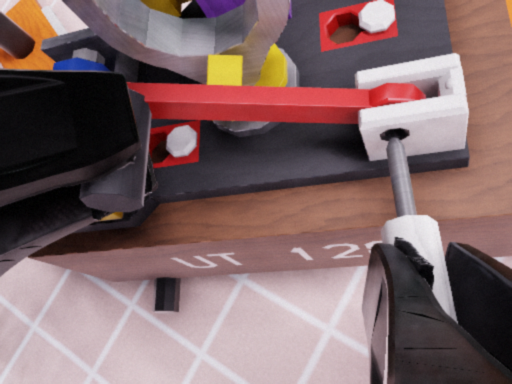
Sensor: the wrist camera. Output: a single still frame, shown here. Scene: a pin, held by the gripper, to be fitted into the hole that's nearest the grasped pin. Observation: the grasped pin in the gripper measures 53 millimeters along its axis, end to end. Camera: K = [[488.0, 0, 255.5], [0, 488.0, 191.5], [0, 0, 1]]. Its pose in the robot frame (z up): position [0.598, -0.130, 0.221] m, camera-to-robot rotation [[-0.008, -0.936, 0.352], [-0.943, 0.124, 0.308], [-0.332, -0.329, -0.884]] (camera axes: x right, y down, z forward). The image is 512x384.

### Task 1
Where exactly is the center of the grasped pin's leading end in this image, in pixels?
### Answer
[393, 139]
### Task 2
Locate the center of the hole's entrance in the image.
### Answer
[394, 134]
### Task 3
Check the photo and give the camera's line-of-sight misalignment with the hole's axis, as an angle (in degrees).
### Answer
64
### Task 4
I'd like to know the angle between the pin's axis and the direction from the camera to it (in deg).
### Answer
58
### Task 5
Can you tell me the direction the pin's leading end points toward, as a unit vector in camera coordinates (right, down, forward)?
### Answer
[-0.01, -0.89, 0.46]
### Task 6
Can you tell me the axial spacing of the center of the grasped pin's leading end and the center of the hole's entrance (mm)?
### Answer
1.3
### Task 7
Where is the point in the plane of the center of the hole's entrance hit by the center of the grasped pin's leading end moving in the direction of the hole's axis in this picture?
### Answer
[393, 135]
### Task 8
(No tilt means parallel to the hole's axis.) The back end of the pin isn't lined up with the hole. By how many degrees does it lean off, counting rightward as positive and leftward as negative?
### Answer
+3°
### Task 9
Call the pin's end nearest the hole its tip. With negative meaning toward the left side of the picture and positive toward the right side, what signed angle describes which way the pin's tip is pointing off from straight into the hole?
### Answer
-3°
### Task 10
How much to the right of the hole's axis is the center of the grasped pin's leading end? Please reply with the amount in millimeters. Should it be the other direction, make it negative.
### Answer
-0.3
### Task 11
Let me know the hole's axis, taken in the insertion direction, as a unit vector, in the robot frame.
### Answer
[1.00, -0.01, 0.00]
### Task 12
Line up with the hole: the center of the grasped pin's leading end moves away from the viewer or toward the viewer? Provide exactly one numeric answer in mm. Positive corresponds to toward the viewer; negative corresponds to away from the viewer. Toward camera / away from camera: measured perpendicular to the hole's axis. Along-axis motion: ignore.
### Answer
0.2
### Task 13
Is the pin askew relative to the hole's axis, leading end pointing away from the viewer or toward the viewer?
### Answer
Away
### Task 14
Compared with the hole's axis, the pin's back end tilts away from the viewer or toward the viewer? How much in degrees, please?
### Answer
6 deg toward
